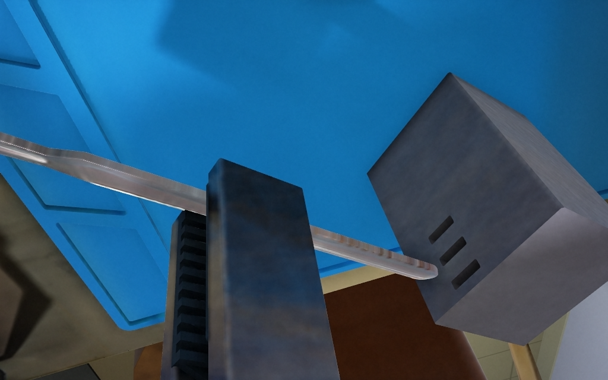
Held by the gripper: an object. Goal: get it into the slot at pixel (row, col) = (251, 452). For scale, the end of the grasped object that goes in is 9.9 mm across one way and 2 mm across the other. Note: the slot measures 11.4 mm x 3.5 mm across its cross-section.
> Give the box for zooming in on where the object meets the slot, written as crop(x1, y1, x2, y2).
crop(320, 200, 480, 360)
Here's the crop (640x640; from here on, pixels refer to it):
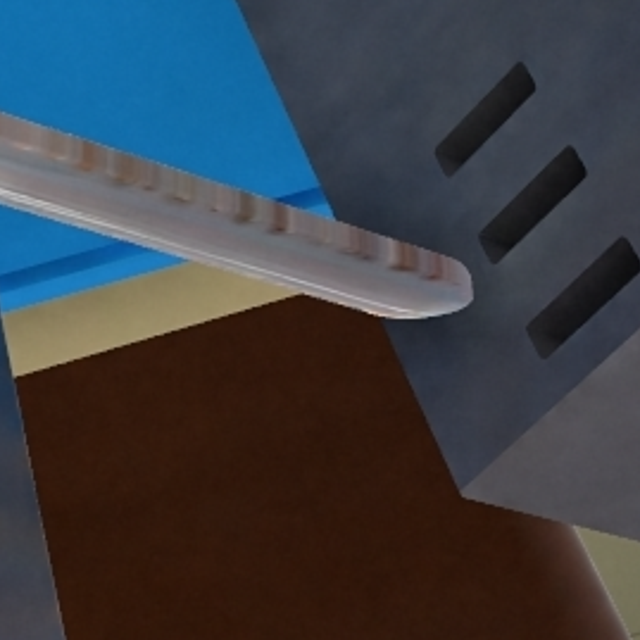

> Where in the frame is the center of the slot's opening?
(531, 205)

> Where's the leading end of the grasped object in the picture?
(452, 301)

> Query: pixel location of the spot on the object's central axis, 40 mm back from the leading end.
(52, 177)

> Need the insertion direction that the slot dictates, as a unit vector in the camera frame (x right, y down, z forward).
[0.83, 0.30, 0.47]

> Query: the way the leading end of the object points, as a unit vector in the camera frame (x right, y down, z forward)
[0.82, 0.30, 0.48]

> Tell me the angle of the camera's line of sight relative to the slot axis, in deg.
45°

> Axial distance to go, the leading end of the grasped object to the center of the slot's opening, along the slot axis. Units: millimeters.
3 mm

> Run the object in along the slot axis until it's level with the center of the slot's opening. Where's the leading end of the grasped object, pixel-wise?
(479, 309)

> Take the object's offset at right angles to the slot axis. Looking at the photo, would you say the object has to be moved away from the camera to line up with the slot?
No

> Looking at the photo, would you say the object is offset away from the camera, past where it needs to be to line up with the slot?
Yes

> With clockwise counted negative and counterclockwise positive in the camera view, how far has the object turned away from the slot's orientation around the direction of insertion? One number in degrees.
-25°
